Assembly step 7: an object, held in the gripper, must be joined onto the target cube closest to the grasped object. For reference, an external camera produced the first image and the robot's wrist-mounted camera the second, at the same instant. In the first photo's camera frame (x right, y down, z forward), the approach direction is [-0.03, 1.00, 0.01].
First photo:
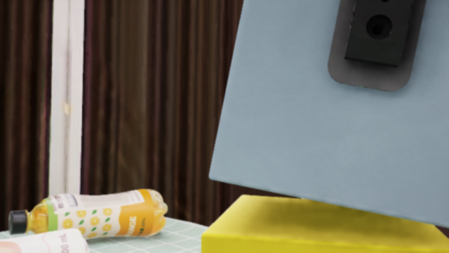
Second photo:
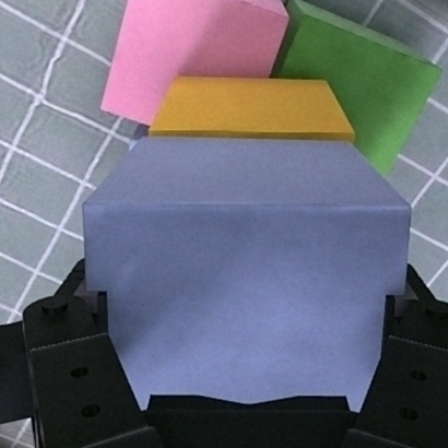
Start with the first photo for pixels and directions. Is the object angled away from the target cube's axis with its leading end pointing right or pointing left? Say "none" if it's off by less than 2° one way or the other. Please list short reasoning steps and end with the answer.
Leading end at [325, 190]
30 mm back along its center line: [342, 105]
If it were straight, that would be at [328, 104]
The difference has a component of 14.1 px right
At about 2.94 px/mm, that's 14.1 / 2.94 = 4.8 mm
Its back end leans asin(4.8 / 30) = 9° that way, so its leading end points left
Answer: left
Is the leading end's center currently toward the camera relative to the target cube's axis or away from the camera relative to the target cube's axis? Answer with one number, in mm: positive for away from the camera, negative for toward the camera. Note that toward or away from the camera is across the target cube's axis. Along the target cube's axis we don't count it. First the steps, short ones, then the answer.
The first photo: leading end at [325, 190], target cube at [325, 215]
The second photo: leading end at [245, 235], target cube at [249, 223]
Let g be the gap along the axis, d the offset away from the first photo's camera, and s the offset to the right in the first photo
s ≈ -0.2 mm
In the first photo it looks 8.6 mm out along the axis: 0.98 g + 0.18 d = 8.6
In the second photo it looks -1.7 mm across the axis (right is positive): -1.0 d + 0.06 s = -1.7
Solving: g = 8.5 mm, d = 1.7 mm
Answer: 1.7
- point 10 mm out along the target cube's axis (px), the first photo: [326, 186]
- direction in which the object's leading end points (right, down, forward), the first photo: [-0.19, 0.98, 0.03]
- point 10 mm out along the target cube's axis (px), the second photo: [250, 237]
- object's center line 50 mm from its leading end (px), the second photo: [245, 308]
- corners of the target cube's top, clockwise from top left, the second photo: [146, 129], [355, 132], [338, 303], [156, 303]
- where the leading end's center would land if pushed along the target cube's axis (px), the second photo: [245, 223]
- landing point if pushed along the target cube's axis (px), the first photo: [325, 214]
